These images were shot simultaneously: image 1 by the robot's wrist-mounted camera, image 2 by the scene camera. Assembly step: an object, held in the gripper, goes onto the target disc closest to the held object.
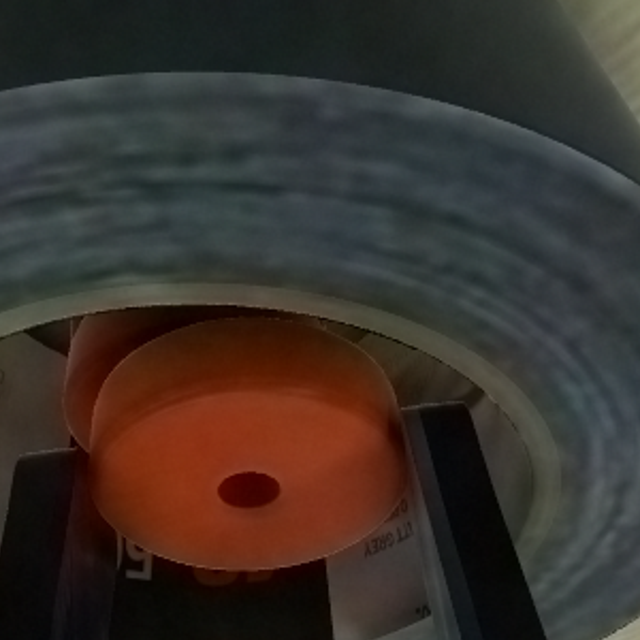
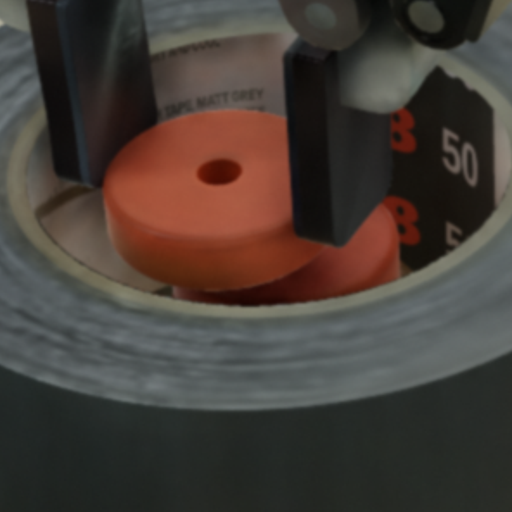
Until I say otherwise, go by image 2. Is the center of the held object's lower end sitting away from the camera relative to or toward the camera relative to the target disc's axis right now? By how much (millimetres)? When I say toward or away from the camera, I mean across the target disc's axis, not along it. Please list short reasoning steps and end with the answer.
Image 2: leading end at (224, 224), target disc at (283, 234)
Image 1: leading end at (244, 413), target disc at (200, 419)
Let g be the gap along the axis, d the offset away from image 2's camera, and s the offset to the right in image 2
s ≈ -9.3 mm
In image 2 it looks 2.2 mm out along the axis: 0.82 g + 0.58 d + 0.01 s = 2.2
In image 1 it looks 5.4 mm across the axis (right is positive): 0.64 d - 0.76 s = 5.4
Solving: g = 4.6 mm, d = -2.6 mm
Answer: Toward, 2.6 mm

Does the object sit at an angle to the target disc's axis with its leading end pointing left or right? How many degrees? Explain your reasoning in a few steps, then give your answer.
Leading end at (224, 224)
10 mm back along its center line: (219, 173)
If it were straight, that would be at (221, 172)
The difference has a component of 1.8 px left
At about 6.35 px/mm, that's 1.8 / 6.35 = 0.3 mm
Its tail end leans asin(0.3 / 10) = 2° that way, so its leading end points right
Answer: Right, 2 deg

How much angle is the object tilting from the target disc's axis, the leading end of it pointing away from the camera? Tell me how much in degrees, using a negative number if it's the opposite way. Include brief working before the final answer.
If it were straight, the object would be seen about 55° from end-on
It's seen about 54° from end-on
Its tail end leans 55 - 54 = 1° toward the camera, so its leading end points away from the camera
Answer: 1

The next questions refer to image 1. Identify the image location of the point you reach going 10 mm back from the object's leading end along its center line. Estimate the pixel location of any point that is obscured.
(248, 488)

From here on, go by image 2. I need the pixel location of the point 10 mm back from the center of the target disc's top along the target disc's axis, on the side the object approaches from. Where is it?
(280, 183)

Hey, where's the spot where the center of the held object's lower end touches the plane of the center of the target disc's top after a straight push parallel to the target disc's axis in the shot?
(226, 248)

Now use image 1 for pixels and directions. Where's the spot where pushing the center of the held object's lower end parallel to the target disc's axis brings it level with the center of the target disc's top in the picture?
(242, 382)

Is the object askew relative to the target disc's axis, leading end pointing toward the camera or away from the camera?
Away

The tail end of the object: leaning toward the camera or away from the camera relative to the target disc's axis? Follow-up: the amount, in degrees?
Toward, 2 deg
